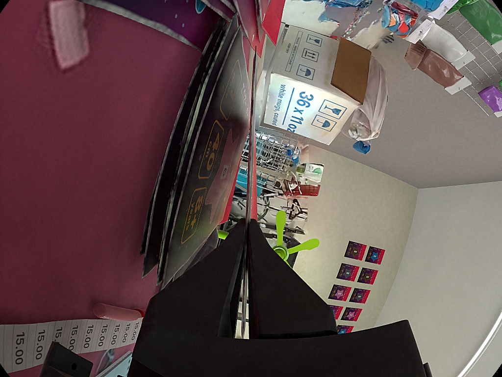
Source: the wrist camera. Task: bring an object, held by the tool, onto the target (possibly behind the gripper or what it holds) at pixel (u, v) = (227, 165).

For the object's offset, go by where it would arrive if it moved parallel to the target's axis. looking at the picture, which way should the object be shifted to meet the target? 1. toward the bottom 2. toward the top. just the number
2
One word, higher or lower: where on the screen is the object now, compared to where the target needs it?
lower
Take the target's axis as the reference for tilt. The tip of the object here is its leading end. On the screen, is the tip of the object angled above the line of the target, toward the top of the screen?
No
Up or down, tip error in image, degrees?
Down 14°
